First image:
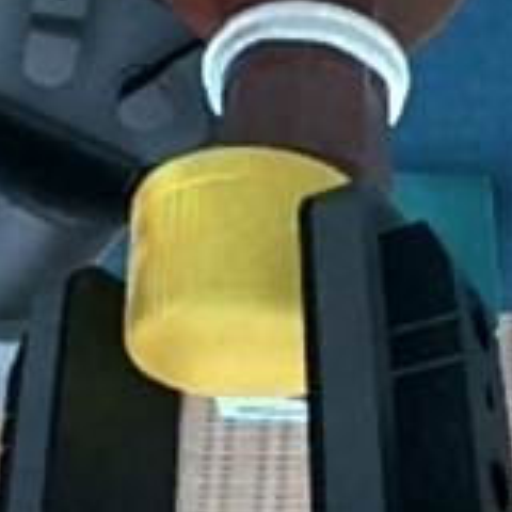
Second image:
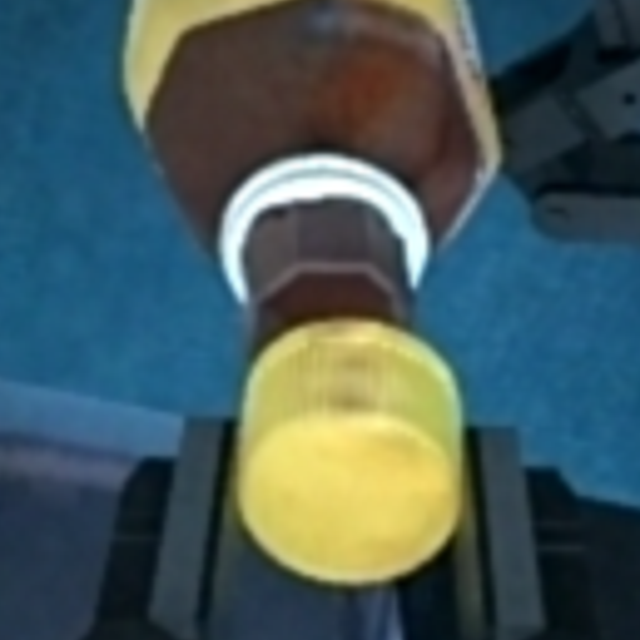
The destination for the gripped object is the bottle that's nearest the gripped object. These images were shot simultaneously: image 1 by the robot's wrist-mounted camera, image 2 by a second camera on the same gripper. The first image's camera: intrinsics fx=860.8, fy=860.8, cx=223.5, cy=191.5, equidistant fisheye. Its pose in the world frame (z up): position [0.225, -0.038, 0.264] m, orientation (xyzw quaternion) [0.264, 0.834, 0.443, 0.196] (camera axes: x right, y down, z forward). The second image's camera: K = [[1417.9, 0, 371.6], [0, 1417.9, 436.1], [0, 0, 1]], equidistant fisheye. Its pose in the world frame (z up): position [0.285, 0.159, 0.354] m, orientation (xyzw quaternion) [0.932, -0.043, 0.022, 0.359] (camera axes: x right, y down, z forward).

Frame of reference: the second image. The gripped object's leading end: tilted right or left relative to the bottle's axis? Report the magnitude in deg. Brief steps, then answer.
Leading end at (348, 408)
10 mm back along its center line: (346, 457)
If it were straight, that would be at (353, 458)
The difference has a component of 6.5 px left
At about 7.7 px/mm, that's 6.5 / 7.7 = 0.8 mm
Its rear end leans asin(0.8 / 10) = 5° that way, so its leading end points right
=> 5° right
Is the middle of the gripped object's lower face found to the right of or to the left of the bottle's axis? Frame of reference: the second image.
Right
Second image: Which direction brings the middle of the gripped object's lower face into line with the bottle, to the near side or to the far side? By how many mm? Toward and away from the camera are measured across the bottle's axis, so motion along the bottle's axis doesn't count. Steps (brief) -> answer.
The second image: leading end at (348, 408), bottle at (329, 331)
The first image: leading end at (251, 213), bottle at (300, 194)
Let g be the gap along the axis, d the offset away from the second image's camera, and s the offset to the right in the second image
s ≈ 1.7 mm
In the second image it looks 10.6 mm out along the axis: 0.61 g + 0.79 d - 0.01 s = 10.6
In the first image it looks 2.7 mm out along the axis: 0.85 g - 0.44 d + 0.3 s = 2.7
Solving: g = 6.8 mm, d = 8.2 mm
=> 8.2 mm to the near side
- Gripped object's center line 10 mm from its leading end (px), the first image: (252, 284)
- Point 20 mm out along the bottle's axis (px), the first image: (292, 331)
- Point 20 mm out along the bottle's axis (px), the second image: (337, 429)
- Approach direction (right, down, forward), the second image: [-0.07, -0.67, 0.74]
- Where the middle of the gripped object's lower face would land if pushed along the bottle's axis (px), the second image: (346, 376)
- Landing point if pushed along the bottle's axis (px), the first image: (255, 168)
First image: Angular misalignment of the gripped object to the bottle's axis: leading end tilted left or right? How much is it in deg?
5° left
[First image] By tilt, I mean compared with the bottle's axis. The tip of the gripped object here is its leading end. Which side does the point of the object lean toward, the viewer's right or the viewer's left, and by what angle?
The viewer's left, 5°
